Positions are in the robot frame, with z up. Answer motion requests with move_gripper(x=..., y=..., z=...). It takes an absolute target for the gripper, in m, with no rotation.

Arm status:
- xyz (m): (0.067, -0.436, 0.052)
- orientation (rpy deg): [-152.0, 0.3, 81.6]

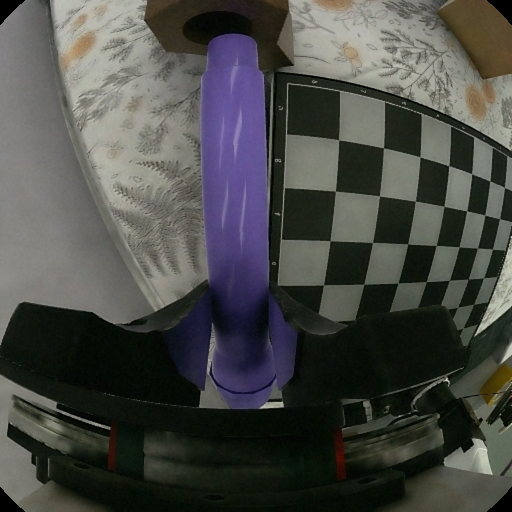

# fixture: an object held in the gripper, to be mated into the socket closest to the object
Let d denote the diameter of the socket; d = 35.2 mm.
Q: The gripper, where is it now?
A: (0.067, -0.436, 0.052)
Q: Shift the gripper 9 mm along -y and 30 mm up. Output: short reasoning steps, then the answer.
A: Now at (0.067, -0.436, 0.052)
Move by (0.000, -0.009, 0.030)
x: 0.067 + 0.000 = 0.067
y: -0.436 - 0.009 = -0.445
z: 0.052 + 0.030 = 0.082
So: move_gripper(x=0.067, y=-0.445, z=0.082)
